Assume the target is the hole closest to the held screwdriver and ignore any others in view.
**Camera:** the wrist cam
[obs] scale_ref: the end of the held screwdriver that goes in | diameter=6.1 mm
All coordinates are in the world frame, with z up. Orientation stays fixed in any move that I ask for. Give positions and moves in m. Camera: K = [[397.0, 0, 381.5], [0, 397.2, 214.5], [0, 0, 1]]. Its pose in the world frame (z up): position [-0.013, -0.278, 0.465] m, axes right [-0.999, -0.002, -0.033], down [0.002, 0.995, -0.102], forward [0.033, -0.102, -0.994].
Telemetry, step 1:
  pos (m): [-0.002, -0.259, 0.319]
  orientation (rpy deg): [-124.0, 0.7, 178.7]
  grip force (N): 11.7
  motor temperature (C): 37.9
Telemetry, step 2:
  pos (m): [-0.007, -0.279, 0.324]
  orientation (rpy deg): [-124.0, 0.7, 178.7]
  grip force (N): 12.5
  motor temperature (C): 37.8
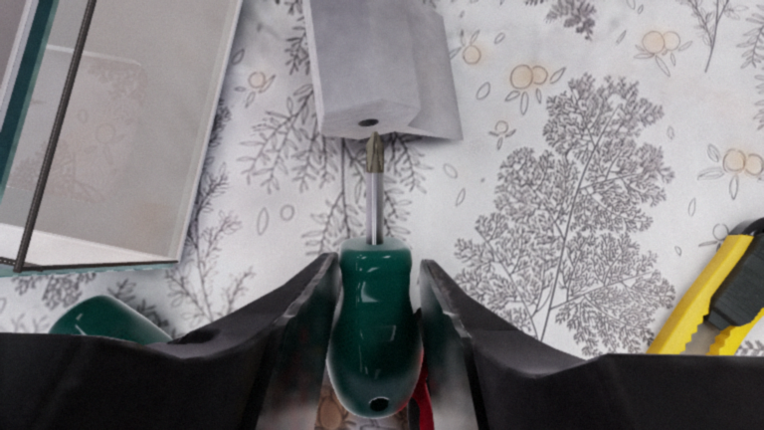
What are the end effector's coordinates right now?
[-0.007, -0.279, 0.324]

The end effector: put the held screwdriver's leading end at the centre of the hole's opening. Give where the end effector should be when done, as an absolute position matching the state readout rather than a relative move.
[-0.005, -0.283, 0.321]
